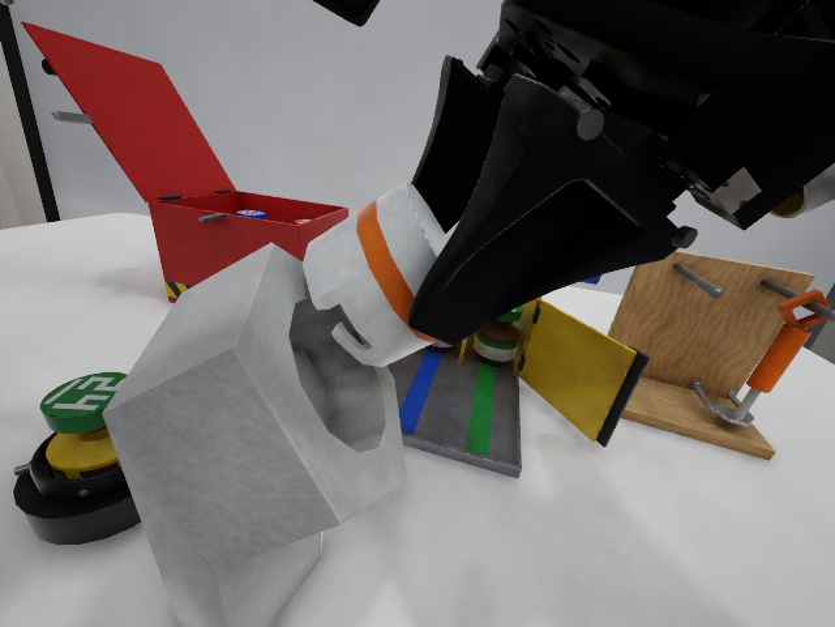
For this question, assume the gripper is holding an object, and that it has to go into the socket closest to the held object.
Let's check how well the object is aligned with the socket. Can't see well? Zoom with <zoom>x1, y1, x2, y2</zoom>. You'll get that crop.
<zoom>140, 120, 610, 590</zoom>
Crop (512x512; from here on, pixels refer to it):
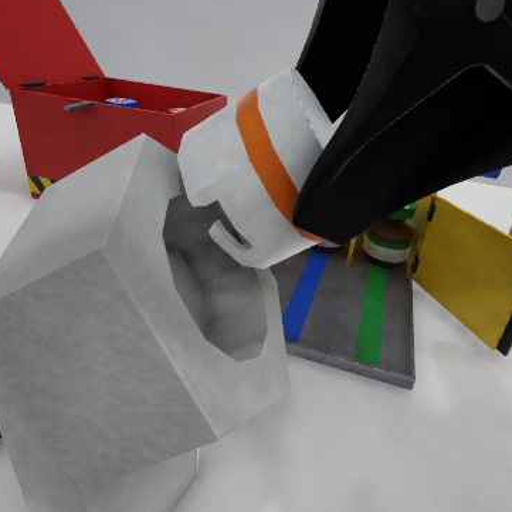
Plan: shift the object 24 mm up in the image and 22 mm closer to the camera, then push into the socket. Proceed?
No. That move goes the wrong way. Swing the object's rear end 6 degrees farther from the camera, pivoting on its leading end. Move the object 24 mm down in the image and 22 mm closer to the camera. Then slide it straight in.
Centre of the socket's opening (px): x=223, y=271
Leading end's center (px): x=232, y=198
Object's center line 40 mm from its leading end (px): x=314, y=152
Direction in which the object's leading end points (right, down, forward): [-0.86, 0.44, 0.27]
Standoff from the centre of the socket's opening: 8 mm
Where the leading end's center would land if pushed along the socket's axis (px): x=216, y=206
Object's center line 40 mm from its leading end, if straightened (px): x=317, y=155
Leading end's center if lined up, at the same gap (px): x=241, y=262
